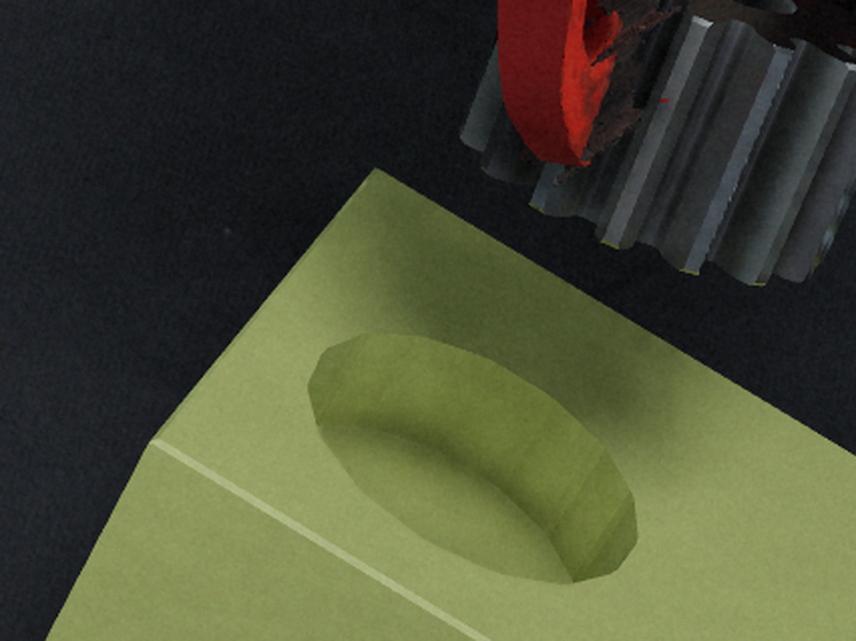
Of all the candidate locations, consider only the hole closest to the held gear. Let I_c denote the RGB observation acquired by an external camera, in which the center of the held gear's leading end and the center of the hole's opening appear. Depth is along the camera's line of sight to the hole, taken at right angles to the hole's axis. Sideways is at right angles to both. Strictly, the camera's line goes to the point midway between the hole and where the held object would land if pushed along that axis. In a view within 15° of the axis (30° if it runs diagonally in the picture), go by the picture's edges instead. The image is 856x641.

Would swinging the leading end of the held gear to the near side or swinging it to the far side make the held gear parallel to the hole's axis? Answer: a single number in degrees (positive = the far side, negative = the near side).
7.7

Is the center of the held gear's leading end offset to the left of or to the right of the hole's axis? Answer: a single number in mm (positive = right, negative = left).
0.5

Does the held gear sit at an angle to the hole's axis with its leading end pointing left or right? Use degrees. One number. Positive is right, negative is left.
8.9

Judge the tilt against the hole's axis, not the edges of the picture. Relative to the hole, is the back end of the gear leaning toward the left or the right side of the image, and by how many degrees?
Toward the left side, 8.9 degrees

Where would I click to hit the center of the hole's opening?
(475, 453)

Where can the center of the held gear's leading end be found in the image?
(639, 195)

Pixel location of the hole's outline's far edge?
(522, 377)

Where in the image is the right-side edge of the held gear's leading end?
(819, 270)

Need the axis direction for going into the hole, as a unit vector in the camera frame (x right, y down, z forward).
[-0.42, 0.73, 0.54]

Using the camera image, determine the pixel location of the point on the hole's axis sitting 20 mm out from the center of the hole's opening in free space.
(555, 324)

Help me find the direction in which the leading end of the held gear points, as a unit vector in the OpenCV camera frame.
[-0.32, 0.85, 0.41]

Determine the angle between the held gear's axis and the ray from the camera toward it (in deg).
73.5 degrees

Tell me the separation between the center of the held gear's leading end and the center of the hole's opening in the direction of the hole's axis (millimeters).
39.1 mm

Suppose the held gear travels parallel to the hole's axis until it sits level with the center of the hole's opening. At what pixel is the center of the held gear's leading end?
(478, 457)
